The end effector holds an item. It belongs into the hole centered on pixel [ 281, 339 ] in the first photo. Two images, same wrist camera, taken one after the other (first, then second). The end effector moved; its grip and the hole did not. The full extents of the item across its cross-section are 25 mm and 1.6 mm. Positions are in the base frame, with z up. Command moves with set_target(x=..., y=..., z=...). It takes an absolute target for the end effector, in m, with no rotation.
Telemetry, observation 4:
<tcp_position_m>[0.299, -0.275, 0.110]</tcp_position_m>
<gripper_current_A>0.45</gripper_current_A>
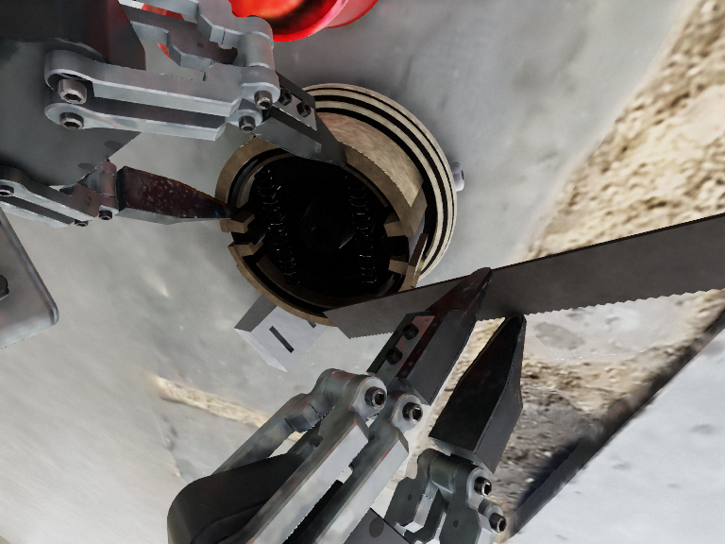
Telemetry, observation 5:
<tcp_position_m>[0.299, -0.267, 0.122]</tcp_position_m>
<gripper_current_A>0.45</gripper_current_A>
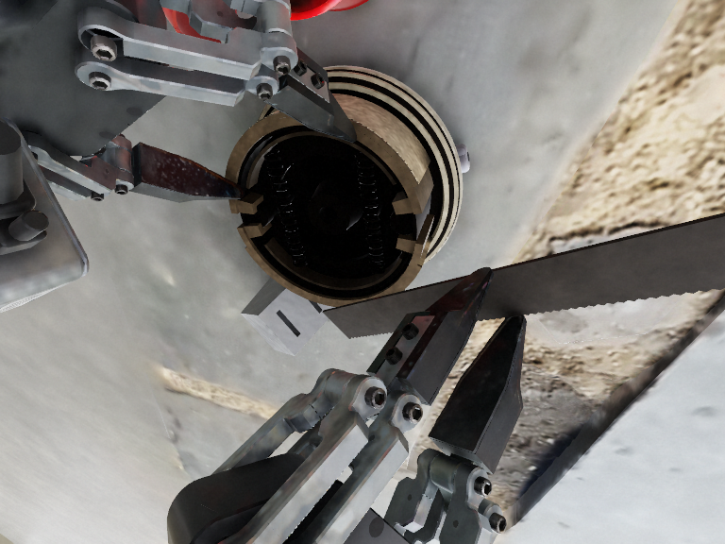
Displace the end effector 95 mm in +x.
set_target(x=0.394, y=-0.267, z=0.122)
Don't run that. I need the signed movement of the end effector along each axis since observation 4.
[0.000, 0.008, 0.012]
